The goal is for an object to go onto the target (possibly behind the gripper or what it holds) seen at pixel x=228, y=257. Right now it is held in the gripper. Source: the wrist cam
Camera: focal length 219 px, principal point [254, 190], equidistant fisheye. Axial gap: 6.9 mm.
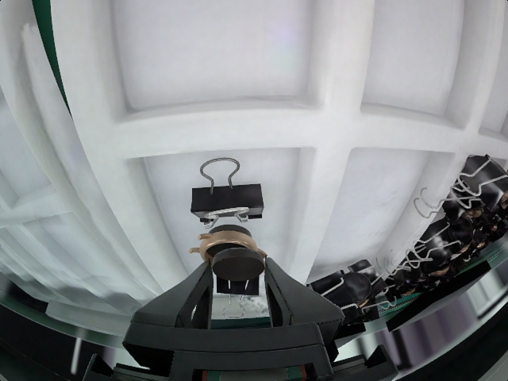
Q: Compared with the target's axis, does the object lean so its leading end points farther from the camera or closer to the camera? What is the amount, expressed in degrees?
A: Closer, 1°

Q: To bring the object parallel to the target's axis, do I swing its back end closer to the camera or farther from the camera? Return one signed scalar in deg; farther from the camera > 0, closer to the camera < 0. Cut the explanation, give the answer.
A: -1

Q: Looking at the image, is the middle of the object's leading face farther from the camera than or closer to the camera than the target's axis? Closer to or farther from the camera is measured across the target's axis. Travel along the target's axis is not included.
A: Closer

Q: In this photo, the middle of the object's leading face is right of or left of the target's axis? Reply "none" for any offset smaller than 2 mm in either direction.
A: Right

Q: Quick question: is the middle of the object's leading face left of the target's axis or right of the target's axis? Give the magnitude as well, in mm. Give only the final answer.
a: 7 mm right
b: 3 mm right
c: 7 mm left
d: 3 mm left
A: a
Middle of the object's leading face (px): [238, 261]
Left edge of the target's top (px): [200, 256]
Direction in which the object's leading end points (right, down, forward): [-0.07, -0.65, 0.76]
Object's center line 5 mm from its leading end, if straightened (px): [238, 267]
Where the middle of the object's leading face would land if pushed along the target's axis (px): [237, 252]
